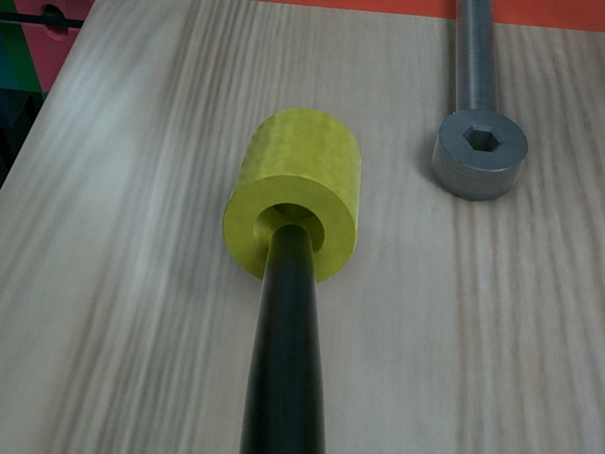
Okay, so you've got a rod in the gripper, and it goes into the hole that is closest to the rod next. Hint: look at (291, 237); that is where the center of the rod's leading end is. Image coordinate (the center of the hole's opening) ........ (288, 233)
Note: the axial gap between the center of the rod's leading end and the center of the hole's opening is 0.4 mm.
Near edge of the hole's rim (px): (294, 203)
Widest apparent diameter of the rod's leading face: 39 px
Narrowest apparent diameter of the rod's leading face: 33 px
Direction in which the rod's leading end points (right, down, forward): [0.01, -0.48, 0.88]
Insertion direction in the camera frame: [0.10, -0.54, 0.84]
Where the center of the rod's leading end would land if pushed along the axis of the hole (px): (291, 236)
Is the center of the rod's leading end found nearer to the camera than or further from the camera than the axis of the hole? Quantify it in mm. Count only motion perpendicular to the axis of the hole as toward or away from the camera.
Further, 0.5 mm
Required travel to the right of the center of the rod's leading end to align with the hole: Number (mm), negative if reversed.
-0.6
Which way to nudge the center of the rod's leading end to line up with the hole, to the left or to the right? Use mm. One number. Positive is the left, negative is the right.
0.6
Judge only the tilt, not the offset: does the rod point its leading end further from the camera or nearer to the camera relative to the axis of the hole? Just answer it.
Further
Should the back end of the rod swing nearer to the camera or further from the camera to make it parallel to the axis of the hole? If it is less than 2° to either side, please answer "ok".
Further
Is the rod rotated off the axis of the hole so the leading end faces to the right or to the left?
Left
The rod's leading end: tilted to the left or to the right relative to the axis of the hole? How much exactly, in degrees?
Left, 4°
